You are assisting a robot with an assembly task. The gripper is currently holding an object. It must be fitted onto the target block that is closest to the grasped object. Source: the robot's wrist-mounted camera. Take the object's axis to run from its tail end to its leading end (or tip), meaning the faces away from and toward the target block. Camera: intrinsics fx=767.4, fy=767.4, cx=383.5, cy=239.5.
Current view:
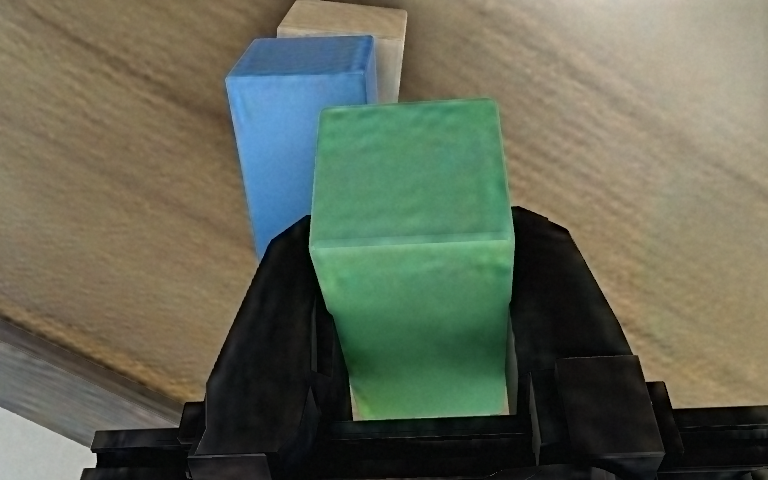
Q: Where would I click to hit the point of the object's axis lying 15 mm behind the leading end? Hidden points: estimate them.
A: (420, 275)

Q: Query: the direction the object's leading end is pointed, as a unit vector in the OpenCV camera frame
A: [0.00, -0.79, 0.61]

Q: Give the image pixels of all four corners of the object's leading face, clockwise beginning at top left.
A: (317, 104), (497, 90), (492, 290), (360, 297)

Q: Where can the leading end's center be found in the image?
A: (417, 210)

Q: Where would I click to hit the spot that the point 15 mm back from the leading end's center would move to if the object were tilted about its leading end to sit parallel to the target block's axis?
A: (416, 250)

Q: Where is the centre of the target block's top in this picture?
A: (310, 204)

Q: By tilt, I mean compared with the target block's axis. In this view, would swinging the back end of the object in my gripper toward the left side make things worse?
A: No

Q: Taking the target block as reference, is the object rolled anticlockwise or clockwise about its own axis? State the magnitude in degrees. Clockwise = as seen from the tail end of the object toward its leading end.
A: 1° anticlockwise

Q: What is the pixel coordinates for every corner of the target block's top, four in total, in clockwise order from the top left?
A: (222, 76), (364, 69), (385, 314), (266, 317)

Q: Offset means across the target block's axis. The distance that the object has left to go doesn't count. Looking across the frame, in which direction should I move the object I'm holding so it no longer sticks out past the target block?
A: To the left.

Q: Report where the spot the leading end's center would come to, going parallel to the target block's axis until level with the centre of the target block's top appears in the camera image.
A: (419, 175)

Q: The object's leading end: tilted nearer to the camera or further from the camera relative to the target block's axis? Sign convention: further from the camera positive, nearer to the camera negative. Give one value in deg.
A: -22

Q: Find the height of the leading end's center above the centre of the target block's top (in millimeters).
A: 16

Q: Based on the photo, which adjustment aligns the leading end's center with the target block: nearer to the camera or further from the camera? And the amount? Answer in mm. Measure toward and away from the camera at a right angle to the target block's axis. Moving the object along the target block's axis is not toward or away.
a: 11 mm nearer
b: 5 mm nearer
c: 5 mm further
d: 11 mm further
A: d

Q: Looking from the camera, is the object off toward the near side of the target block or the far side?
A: Near side
